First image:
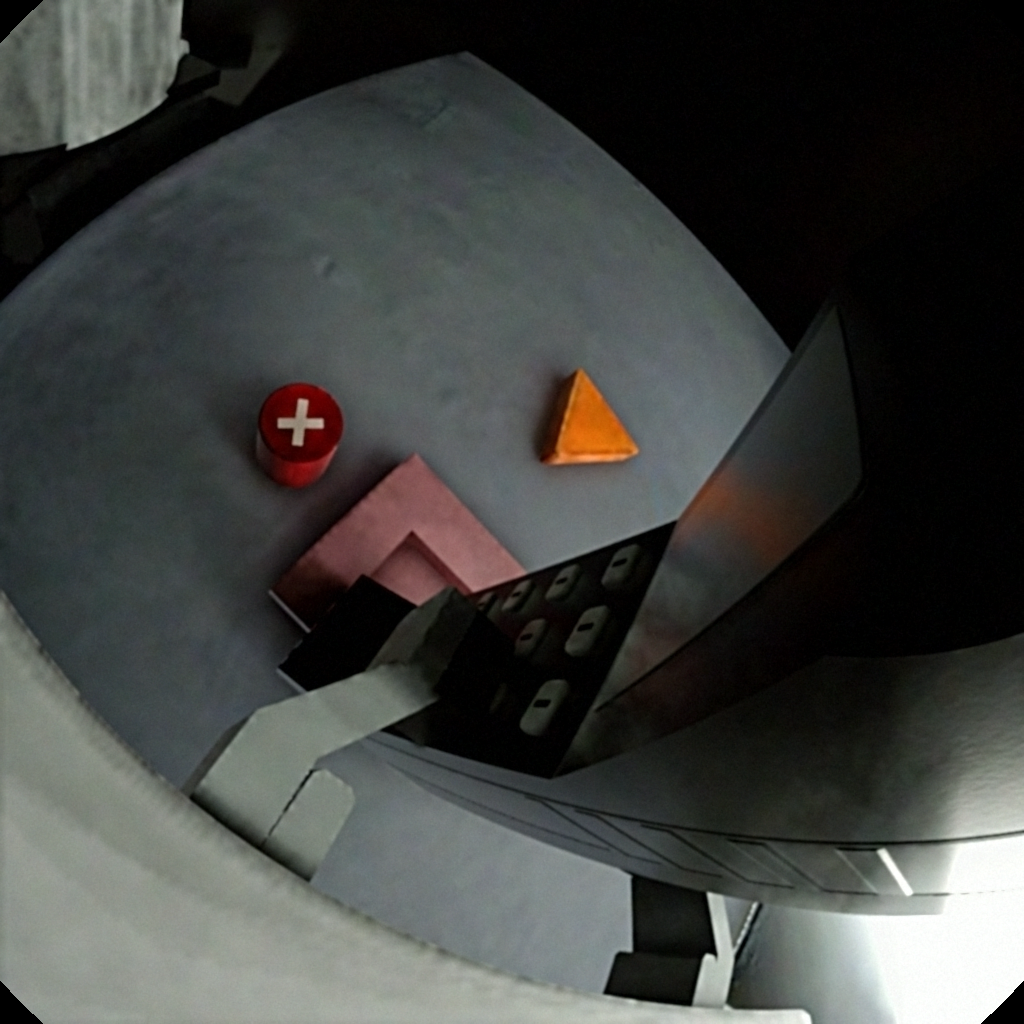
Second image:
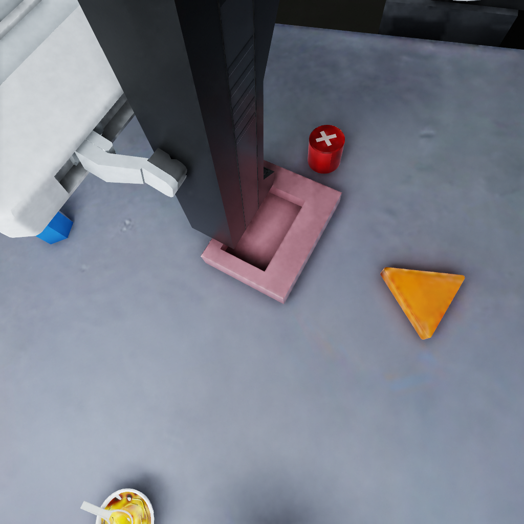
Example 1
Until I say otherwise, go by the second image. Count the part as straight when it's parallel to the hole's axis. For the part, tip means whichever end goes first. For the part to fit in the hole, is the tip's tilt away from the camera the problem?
Yes
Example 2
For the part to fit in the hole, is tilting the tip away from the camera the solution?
No
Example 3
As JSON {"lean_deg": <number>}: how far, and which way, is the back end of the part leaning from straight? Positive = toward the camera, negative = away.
{"lean_deg": 3}
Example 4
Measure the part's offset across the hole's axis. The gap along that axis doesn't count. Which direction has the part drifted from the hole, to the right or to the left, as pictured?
It has drifted to the left.
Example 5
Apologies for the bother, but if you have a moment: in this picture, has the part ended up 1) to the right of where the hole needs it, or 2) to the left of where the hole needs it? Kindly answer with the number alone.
2
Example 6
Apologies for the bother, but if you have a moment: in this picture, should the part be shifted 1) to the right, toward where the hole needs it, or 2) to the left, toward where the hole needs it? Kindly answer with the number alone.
1
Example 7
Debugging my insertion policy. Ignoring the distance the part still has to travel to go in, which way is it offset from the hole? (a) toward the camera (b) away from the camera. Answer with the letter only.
b
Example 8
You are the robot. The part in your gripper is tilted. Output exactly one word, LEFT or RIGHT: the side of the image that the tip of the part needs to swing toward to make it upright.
RIGHT
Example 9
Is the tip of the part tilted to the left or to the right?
The tip is tilted to the left.
